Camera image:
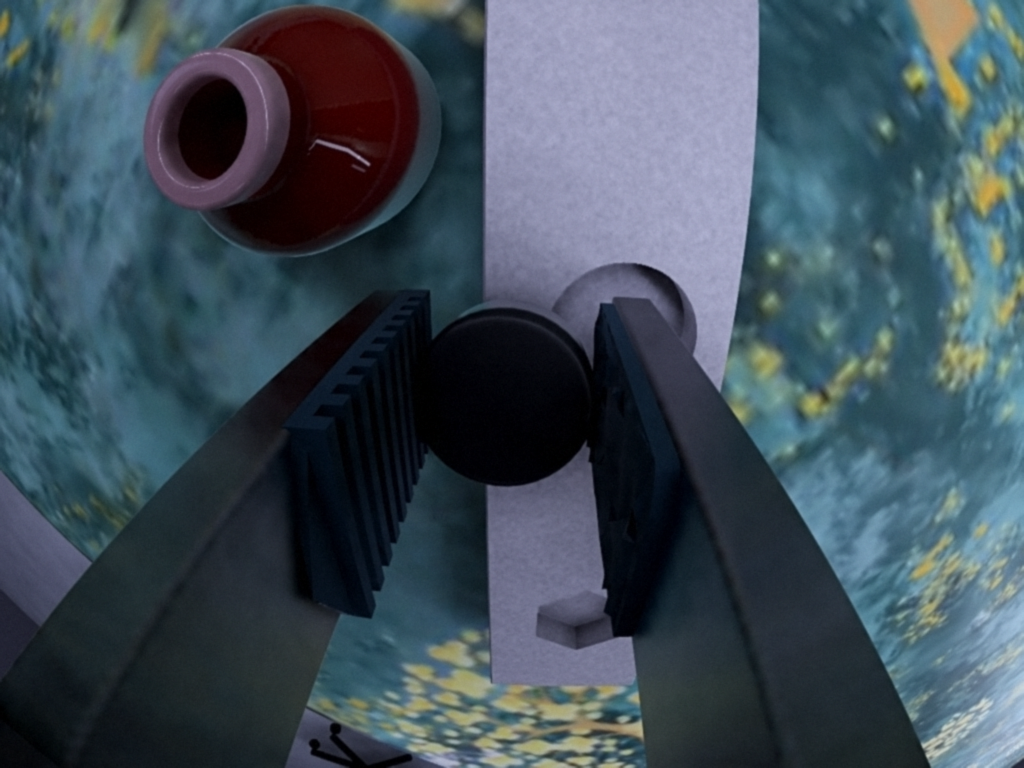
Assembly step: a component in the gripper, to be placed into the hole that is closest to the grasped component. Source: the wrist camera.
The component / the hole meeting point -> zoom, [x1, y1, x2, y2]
[220, 100, 790, 670]
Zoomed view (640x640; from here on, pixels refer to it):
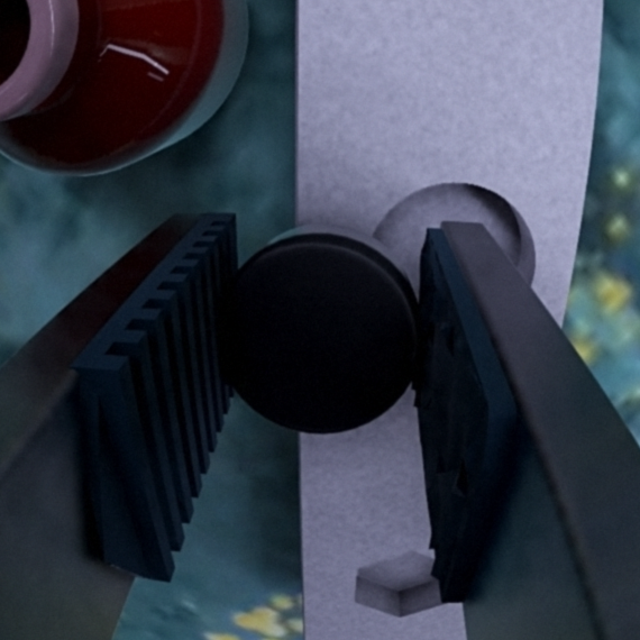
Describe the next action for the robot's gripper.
Swing the component's tail end 2° to the left and 12° further from the camera, pivoting on its leading end. Shift the component 20 mm to the right and 1 mm nearer to the camera. Then push it straight in.
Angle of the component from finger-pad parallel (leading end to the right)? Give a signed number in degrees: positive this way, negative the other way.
0
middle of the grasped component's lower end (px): [324, 314]
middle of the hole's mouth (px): [452, 268]
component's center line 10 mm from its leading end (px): [320, 332]
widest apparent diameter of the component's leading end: 180 px
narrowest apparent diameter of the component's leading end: 175 px
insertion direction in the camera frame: [0.05, -0.44, 0.90]
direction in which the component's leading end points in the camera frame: [0.05, -0.23, 0.97]
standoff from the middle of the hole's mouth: 7 mm
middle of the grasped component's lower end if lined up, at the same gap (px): [460, 286]
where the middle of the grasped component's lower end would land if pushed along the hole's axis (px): [327, 294]
